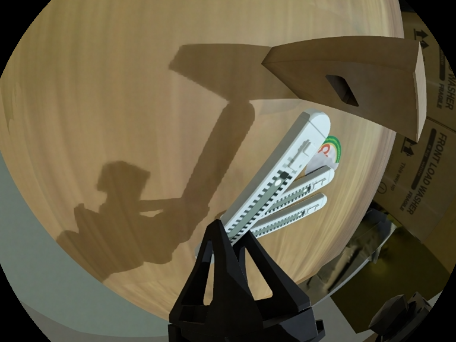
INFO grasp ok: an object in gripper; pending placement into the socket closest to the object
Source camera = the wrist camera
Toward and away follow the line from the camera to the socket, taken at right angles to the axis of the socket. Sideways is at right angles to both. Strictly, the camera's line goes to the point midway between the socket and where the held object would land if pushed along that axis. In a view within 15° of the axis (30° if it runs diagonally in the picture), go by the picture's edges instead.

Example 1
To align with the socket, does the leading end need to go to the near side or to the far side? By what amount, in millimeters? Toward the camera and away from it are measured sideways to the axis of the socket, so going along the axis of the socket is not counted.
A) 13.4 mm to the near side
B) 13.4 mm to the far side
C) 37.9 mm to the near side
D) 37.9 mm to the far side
A
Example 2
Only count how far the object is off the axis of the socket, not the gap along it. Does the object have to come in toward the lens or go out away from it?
in
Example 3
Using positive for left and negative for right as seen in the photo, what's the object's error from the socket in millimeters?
+4.1 mm
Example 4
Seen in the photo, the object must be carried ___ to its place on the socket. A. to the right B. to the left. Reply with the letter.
A
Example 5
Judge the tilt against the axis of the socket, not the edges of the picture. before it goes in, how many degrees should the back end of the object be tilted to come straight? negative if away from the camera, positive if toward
+4°
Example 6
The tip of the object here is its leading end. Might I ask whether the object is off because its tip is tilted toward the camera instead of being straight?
Yes
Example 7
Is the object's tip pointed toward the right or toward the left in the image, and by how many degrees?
Toward the right, 4°
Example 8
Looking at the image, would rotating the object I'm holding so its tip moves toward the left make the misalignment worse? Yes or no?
No
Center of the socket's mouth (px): (343, 91)
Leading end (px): (323, 113)
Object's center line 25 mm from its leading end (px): (299, 145)
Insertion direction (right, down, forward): [0.51, -0.82, -0.28]
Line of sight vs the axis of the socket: 62°
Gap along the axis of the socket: 13.7 mm
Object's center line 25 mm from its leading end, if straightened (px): (302, 147)
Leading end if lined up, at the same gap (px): (332, 110)
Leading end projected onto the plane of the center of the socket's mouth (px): (332, 95)
